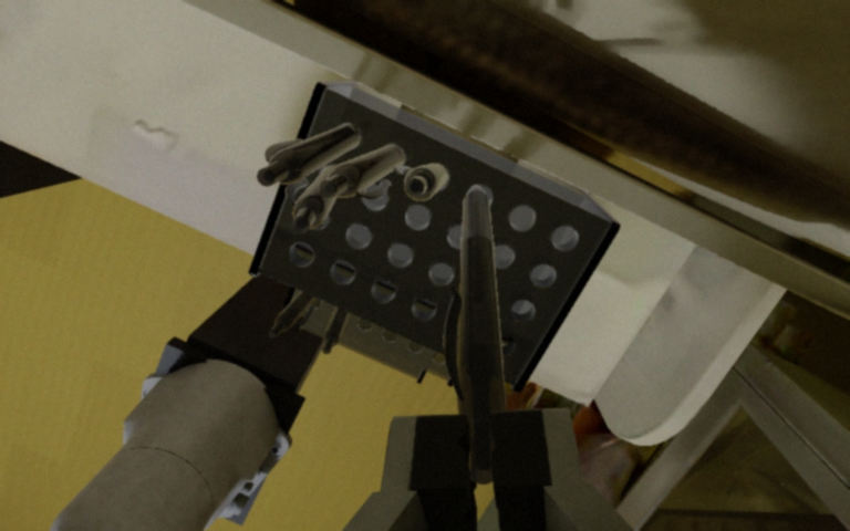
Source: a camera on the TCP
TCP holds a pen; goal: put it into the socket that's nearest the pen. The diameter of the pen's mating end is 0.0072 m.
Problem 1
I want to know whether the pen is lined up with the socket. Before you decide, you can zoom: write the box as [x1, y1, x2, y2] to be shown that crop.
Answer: [440, 130, 560, 250]
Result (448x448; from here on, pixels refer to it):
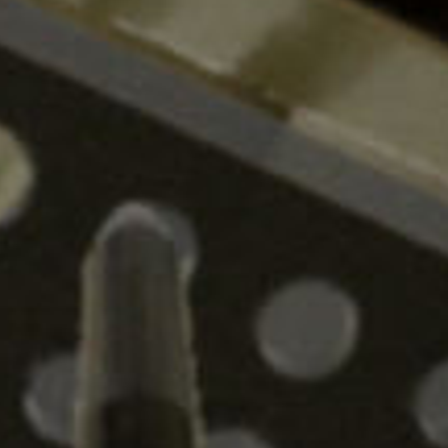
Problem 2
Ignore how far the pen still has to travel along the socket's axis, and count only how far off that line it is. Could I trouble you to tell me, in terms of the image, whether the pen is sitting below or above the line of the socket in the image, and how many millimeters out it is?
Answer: Above, 6.0 mm
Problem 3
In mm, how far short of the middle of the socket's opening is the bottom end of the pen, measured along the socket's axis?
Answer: Hard to tell when looking along the axis: roughly 4 to 28 mm. A side view would settle it.
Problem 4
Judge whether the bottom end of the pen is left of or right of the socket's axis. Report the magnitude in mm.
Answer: Left, 1.8 mm
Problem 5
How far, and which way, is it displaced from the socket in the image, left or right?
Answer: 1.8 mm left
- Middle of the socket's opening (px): [145, 255]
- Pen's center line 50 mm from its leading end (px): [138, 422]
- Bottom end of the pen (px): [132, 216]
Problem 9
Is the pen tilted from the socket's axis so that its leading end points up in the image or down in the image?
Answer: Up
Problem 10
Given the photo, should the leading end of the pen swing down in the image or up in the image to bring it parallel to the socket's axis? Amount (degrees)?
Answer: Down, 11 deg
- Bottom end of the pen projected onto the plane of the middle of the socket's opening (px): [131, 203]
